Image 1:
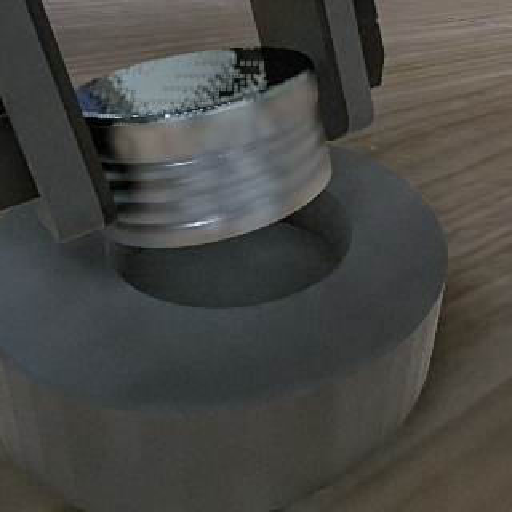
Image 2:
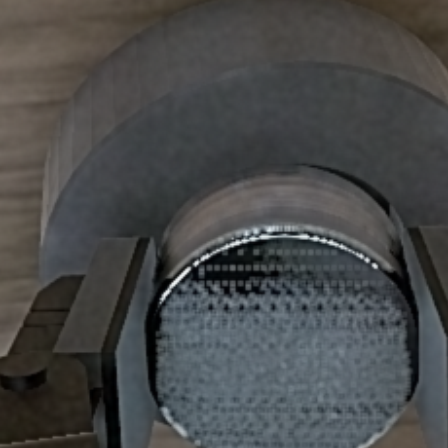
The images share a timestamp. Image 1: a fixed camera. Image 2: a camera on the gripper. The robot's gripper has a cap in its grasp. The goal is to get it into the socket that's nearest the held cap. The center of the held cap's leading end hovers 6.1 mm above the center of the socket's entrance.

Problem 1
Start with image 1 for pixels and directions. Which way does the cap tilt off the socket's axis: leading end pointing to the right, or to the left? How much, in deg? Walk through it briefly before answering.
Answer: Leading end at (220, 186)
10 mm back along its center line: (206, 128)
If it were straight, that would be at (220, 130)
The difference has a component of 14.2 px to the left
At about 7.03 px/mm, that's 14.2 / 7.03 = 2.0 mm
Its rear end leans asin(2.0 / 10) = 12° that way, so its leading end points to the right
Answer: Right, 12 deg
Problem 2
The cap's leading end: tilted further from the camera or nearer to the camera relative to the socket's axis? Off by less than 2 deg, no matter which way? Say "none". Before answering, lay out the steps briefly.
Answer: If it were straight, the cap would be seen about 58° from end-on
It's seen about 67° from end-on
Its rear end leans 67 - 58 = 9° further from the camera, so its leading end points nearer to the camera
Answer: Nearer
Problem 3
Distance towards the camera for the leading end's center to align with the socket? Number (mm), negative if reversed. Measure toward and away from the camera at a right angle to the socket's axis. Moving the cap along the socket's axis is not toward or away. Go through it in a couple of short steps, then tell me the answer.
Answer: Image 1: leading end at (220, 186), socket at (236, 227)
Image 2: leading end at (280, 280), socket at (282, 269)
Let g be the gap along the axis, d the offset away from image 1's camera, and s the offset to the right in image 1
s ≈ -2.5 mm
In image 1 it looks 6.5 mm out along the axis: 0.81 g + 0.58 d + 0.01 s = 6.5
In image 2 it looks 1.4 mm out along the axis: 0.66 g - 0.62 d + 0.42 s = 1.4
Solving: g = 6.2 mm, d = 2.6 mm
Answer: +2.6
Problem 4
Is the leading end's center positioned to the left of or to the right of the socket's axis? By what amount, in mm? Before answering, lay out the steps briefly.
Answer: Leading end at (220, 186), socket at (236, 227)
Gap along the axis ≈ 6.1 mm
Pushed straight in, it lands at (220, 218)
Its miss has a component of 16.2 px to the left
Scale that way ≈ 6.56 px/mm
Offset = 16.2 / 6.56 = 2.5 mm
Answer: Left, 2.5 mm
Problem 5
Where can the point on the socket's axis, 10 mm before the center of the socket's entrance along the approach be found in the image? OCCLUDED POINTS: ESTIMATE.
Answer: (237, 173)
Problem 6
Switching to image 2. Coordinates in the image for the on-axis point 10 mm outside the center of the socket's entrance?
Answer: (293, 317)
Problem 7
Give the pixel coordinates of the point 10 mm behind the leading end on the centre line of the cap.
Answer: (281, 319)
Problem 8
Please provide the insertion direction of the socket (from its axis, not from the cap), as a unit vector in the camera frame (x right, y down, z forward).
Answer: [-0.14, -0.47, 0.87]
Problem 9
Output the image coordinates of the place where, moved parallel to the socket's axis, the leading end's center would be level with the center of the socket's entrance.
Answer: (274, 252)
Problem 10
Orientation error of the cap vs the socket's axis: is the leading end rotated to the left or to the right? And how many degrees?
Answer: Right, 5 deg
